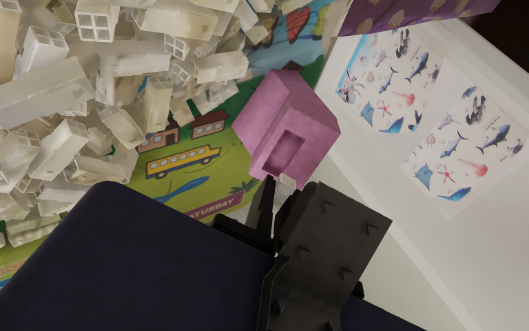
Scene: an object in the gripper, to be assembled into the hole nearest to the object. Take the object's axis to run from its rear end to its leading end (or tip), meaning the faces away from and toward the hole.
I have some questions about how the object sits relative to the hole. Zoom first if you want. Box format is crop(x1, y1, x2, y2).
crop(190, 90, 350, 250)
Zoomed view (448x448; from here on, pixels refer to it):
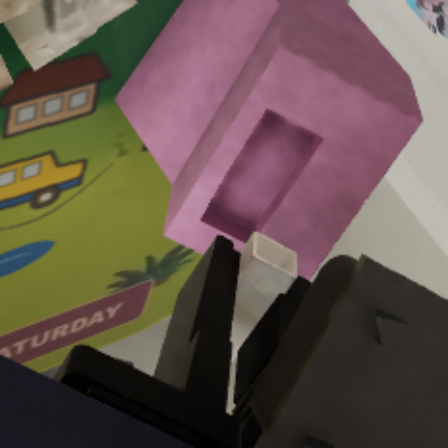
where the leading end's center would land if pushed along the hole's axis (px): (244, 237)
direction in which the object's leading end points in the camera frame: [0.07, -0.47, 0.88]
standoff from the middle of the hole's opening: 21 mm
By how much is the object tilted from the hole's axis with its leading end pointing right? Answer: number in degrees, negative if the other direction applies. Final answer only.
0.7
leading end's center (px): (242, 289)
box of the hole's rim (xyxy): [197, 108, 324, 246]
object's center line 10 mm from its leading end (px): (240, 317)
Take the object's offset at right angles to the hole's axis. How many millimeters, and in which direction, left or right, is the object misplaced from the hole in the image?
3 mm, left
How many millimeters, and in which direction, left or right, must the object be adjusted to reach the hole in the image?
3 mm, right
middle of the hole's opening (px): (259, 180)
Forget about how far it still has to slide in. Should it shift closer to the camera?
Yes
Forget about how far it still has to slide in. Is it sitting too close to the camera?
No
